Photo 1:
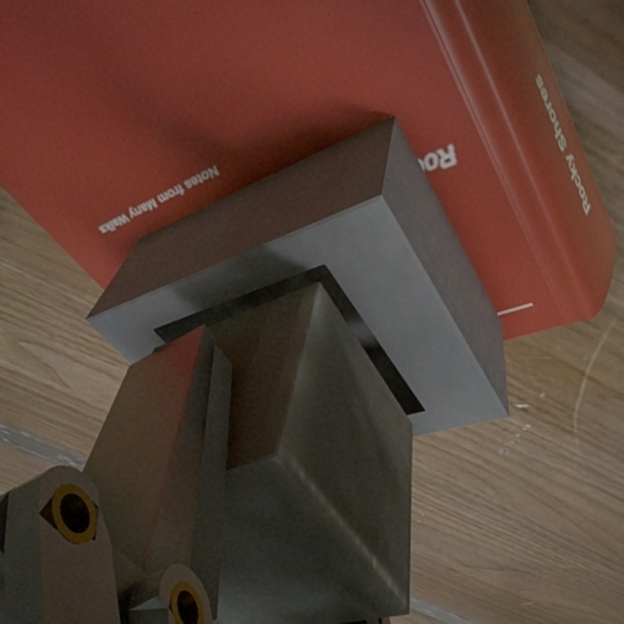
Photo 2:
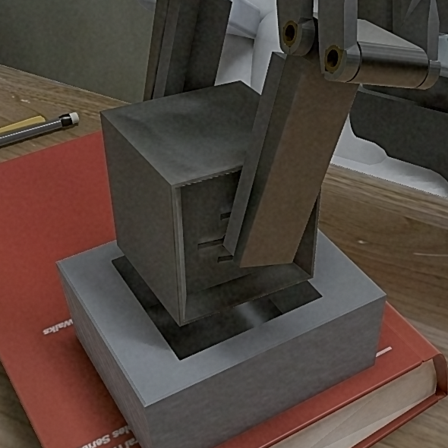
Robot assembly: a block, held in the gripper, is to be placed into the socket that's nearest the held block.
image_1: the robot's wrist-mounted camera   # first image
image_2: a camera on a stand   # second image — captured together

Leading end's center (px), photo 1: (284, 387)
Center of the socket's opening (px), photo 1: (290, 370)
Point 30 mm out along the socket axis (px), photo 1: (266, 456)
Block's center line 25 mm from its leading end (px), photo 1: (266, 456)
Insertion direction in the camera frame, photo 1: [0.17, -0.66, 0.73]
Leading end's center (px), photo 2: (212, 261)
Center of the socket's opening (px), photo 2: (213, 278)
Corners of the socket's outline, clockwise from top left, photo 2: (110, 260), (241, 211), (322, 296), (179, 360)
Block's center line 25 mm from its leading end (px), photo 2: (211, 203)
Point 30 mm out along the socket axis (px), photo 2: (209, 215)
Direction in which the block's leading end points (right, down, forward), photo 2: [-0.02, 0.76, 0.65]
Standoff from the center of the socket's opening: 7.5 mm
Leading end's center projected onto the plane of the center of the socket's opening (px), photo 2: (213, 275)
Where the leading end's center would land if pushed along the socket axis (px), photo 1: (290, 367)
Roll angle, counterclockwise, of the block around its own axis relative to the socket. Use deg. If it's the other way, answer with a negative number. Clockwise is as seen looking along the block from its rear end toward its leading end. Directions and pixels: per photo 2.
0
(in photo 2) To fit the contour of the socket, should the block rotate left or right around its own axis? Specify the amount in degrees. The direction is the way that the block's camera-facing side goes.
0 deg
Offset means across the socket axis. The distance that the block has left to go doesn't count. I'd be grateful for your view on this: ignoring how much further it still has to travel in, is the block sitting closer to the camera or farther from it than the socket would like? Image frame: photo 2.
farther
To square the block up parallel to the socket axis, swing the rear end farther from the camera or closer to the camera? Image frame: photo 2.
Closer
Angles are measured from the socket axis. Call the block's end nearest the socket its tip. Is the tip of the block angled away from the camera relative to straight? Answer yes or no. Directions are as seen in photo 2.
no
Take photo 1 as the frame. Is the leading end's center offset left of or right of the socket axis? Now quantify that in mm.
0.3 mm left
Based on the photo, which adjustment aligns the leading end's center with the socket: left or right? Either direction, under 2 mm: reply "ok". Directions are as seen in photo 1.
ok
